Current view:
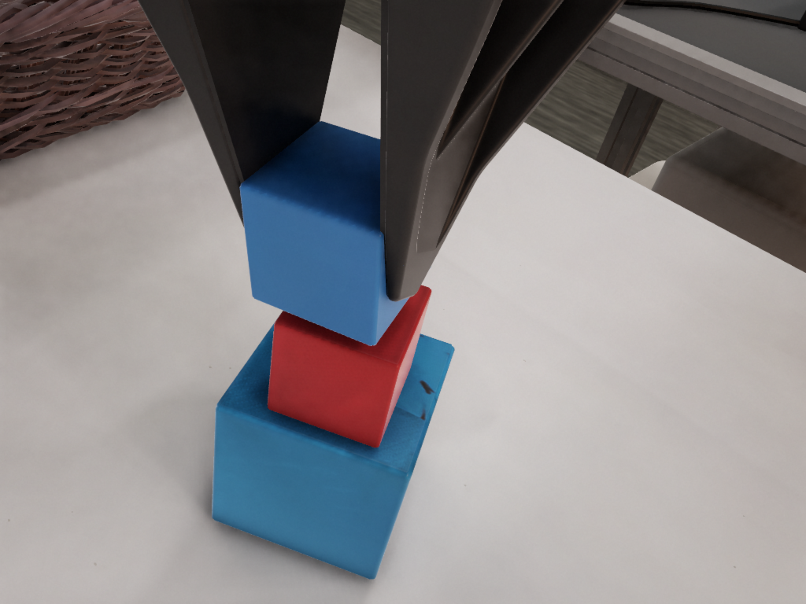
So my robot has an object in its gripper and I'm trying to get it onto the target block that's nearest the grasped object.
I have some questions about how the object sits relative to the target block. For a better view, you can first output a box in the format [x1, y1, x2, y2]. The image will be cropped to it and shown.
[190, 60, 530, 400]
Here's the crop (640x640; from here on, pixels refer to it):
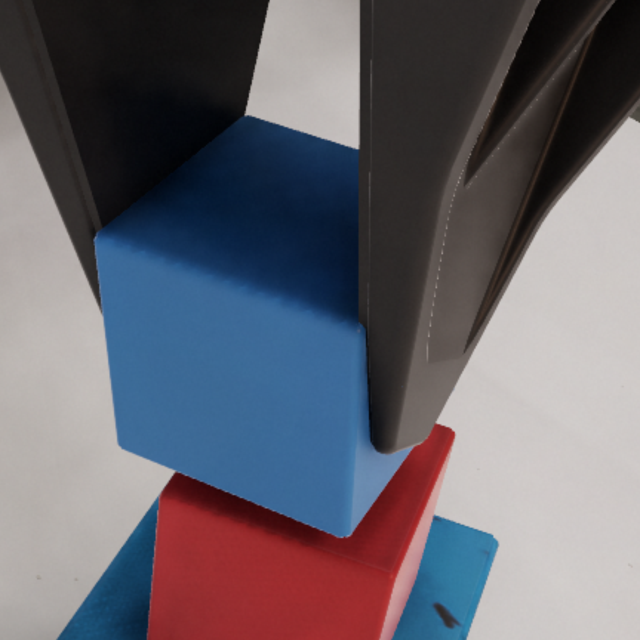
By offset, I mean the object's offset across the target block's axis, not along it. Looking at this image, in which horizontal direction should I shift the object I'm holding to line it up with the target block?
To the right.
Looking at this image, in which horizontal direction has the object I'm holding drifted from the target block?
To the left.
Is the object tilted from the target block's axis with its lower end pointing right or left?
right
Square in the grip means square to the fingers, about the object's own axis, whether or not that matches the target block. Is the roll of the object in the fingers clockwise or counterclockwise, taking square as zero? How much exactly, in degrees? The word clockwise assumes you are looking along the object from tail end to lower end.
counterclockwise, 1°
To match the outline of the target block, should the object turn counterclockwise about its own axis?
yes
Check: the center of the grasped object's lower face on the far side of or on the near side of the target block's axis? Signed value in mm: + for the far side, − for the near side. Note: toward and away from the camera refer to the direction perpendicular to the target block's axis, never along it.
-0.9
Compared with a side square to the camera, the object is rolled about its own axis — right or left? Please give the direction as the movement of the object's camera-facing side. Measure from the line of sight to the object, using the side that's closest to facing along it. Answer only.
left
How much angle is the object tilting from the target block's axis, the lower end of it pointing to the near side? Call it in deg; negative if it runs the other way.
-4
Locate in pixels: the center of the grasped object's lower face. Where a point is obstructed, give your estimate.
(292, 419)
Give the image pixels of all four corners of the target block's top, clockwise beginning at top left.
(252, 357), (459, 427), (395, 578), (155, 494)
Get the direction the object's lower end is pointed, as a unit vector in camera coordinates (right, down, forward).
[-0.08, 0.72, 0.69]
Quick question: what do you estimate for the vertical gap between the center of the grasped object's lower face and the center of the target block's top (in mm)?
6.0 mm
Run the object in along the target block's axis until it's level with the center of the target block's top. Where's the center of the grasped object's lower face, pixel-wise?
(285, 457)
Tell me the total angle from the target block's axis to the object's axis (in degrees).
8°
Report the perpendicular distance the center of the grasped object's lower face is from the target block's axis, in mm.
3.9 mm
